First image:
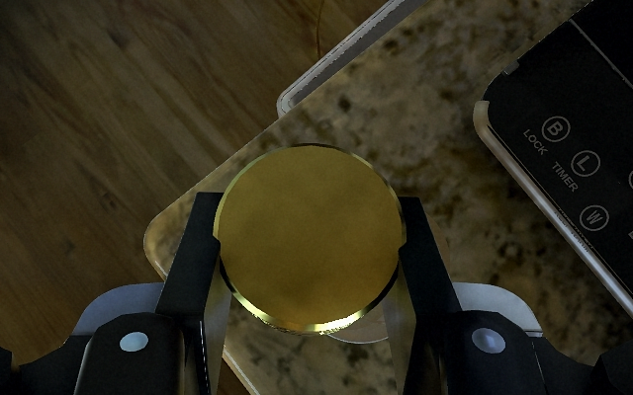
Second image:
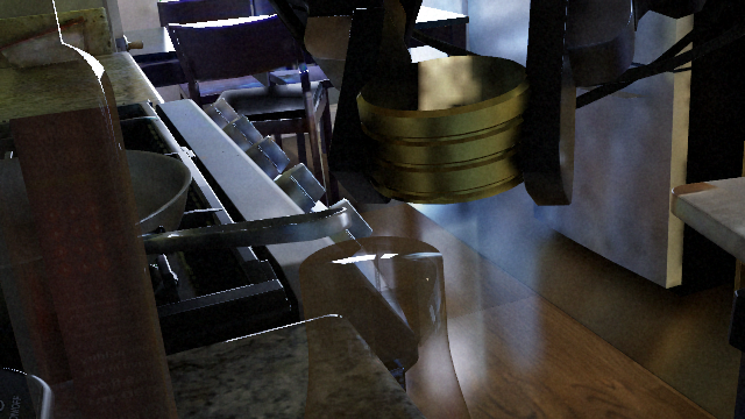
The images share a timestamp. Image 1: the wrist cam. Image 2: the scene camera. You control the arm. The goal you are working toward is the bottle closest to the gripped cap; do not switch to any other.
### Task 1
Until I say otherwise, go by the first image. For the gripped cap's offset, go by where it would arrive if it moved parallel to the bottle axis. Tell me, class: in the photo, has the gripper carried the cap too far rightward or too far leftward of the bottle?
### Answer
It has carried it too far leftward.
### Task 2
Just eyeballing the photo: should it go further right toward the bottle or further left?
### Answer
It should go further right.
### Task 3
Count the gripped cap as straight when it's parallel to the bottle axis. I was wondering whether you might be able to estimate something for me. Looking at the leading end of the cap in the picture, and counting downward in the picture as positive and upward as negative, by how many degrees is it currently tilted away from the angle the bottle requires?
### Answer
+7°
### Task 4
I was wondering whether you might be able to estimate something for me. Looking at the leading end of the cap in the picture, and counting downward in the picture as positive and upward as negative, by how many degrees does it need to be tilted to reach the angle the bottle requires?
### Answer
-7°
